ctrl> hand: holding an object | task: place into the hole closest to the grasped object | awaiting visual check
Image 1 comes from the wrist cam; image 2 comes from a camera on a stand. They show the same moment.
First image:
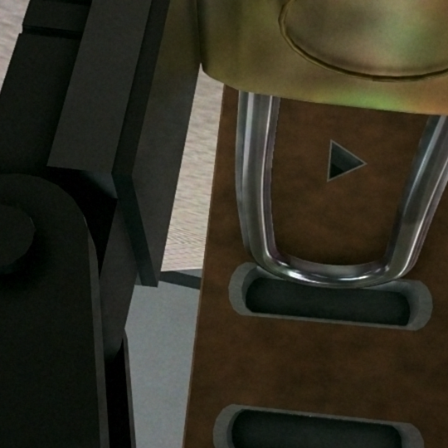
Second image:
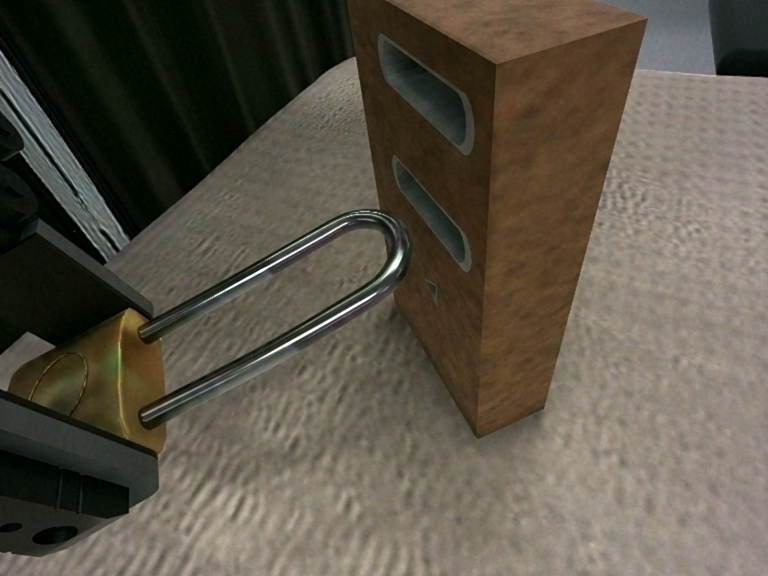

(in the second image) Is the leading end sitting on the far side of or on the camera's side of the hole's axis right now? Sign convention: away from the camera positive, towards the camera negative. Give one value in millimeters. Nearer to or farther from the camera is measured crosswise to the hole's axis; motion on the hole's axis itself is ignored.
0.0

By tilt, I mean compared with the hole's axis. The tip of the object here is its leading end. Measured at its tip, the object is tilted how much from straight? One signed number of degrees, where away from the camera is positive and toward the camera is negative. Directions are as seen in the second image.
-9.8°

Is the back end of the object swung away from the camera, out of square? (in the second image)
Yes

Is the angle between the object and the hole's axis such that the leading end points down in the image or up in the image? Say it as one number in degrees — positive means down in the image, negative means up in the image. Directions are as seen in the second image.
-9.1

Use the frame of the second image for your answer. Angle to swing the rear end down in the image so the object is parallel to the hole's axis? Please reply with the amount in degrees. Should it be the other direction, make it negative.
-9.1
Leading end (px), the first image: [324, 281]
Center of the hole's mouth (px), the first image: [330, 296]
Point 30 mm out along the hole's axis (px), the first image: [338, 270]
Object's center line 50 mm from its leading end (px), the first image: [354, 146]
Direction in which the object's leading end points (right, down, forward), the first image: [-0.06, 0.42, 0.90]
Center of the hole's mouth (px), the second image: [427, 208]
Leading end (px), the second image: [407, 227]
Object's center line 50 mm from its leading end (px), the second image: [218, 331]
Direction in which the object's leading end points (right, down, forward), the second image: [0.87, -0.48, -0.01]
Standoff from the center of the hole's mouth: 6.0 mm
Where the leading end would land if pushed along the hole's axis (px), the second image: [430, 218]
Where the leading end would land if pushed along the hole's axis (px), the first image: [323, 286]

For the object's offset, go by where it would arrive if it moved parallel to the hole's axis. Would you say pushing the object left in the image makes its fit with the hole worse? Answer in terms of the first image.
Yes

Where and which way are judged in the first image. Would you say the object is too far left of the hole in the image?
Yes

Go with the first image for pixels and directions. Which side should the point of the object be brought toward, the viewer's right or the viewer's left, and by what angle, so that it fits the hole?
The viewer's right, 2.6°

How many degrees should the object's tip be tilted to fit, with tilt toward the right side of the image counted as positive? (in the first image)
2.6°
